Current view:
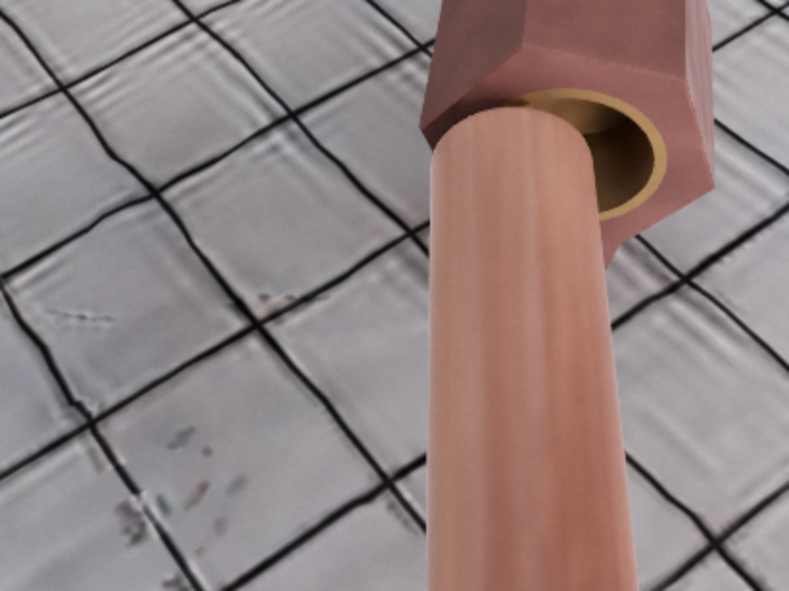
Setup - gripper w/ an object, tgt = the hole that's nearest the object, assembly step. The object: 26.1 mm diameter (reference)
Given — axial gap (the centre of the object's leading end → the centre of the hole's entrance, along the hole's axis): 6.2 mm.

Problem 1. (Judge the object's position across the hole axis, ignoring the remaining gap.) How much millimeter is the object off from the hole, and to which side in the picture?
9 mm to the left
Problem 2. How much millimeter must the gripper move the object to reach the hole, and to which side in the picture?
9 mm to the right
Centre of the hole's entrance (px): (569, 160)
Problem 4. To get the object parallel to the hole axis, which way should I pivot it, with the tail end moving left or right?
Left
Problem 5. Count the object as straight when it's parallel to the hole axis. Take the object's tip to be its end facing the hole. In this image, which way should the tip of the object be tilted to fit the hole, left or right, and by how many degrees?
Right, 6.8 degrees
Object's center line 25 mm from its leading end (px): (517, 283)
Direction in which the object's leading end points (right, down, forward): [-0.04, -0.80, 0.60]
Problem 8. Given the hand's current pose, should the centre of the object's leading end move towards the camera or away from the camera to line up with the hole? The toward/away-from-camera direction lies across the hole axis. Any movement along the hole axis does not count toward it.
Away
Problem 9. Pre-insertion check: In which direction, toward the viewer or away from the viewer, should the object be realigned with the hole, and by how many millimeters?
Away from the viewer, 5 mm
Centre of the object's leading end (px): (511, 163)
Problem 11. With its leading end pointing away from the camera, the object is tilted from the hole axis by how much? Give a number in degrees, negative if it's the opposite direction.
2.0
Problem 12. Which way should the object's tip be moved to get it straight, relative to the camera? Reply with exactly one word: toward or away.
toward
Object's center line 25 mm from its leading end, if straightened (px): (497, 286)
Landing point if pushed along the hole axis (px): (514, 135)
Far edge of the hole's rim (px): (562, 215)
